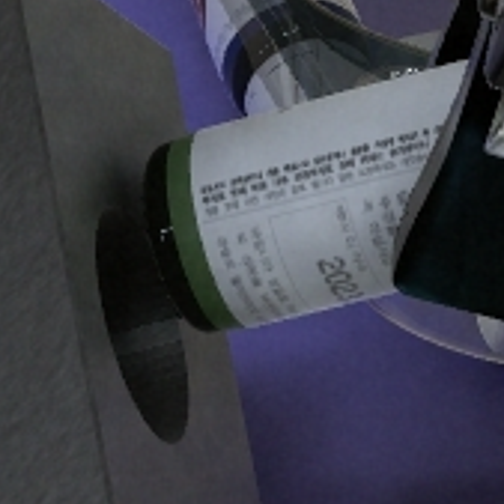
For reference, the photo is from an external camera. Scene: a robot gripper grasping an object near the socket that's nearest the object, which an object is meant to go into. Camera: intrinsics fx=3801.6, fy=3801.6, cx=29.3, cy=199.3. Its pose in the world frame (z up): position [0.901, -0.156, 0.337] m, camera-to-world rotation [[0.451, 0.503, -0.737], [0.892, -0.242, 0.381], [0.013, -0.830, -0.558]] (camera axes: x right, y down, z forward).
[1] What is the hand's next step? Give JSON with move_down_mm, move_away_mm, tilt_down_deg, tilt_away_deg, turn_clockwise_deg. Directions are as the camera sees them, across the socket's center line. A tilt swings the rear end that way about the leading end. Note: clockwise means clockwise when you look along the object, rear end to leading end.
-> {"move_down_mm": 8.3, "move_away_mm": -14.4, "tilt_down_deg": -1, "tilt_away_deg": 1, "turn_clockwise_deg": 0}
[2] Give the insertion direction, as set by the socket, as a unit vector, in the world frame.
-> [-0.51, -0.76, -0.40]
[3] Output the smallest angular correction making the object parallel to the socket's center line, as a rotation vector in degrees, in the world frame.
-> [0, -1, 1]
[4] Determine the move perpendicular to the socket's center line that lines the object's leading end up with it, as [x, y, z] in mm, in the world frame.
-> [13.7, -9.3, 0.4]
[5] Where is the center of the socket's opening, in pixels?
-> (143, 324)
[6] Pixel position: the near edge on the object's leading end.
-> (145, 248)
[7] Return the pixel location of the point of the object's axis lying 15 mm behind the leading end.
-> (291, 211)
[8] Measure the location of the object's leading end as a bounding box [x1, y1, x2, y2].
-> [136, 149, 207, 334]
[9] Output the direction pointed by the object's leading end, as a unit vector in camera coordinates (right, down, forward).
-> [-0.92, 0.24, 0.31]
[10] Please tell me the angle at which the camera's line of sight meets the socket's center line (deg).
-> 73
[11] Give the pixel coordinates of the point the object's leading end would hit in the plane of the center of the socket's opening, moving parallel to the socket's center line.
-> (157, 246)
